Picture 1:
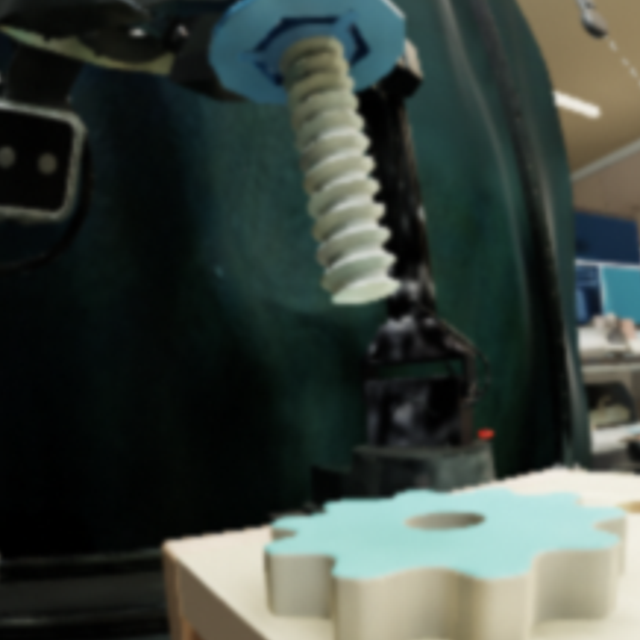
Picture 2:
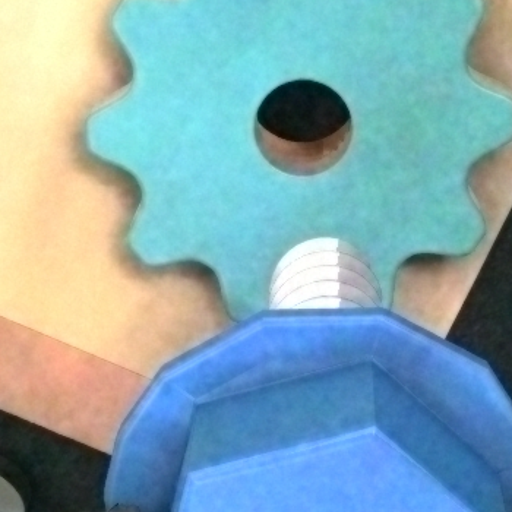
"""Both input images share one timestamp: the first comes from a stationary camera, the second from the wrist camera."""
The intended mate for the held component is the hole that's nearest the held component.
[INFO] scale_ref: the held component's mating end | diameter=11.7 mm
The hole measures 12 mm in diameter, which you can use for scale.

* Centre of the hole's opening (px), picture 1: (444, 519)
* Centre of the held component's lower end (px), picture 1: (366, 297)
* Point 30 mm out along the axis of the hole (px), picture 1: (430, 308)
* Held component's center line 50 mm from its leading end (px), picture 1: (308, 34)
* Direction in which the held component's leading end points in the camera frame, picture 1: [0.13, 0.99, -0.05]
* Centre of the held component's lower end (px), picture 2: (322, 281)
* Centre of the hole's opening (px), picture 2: (303, 128)
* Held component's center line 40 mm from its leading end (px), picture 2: (322, 463)
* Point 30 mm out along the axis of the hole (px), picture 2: (300, 191)
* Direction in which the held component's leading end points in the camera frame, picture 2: [0.03, -0.38, 0.92]
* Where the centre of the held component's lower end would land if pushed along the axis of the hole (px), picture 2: (322, 200)
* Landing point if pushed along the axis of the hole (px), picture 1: (382, 519)

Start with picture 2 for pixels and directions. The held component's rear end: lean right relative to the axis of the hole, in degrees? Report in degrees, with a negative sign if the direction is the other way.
+0.1

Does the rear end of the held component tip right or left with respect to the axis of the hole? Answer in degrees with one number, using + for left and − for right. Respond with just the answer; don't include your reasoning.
-0.1

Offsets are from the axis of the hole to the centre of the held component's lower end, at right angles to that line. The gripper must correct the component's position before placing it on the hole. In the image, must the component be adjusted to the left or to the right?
To the left

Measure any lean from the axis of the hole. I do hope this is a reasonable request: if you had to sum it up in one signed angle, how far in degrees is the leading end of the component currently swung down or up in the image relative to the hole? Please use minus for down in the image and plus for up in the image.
+4.3°

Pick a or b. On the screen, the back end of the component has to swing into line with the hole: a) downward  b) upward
b

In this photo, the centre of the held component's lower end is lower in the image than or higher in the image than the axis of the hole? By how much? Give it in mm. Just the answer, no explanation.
Lower, 9.1 mm

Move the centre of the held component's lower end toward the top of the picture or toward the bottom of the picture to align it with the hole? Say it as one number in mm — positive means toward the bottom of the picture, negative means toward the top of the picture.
-9.1

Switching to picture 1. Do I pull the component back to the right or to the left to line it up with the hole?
right

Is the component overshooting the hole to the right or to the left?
left
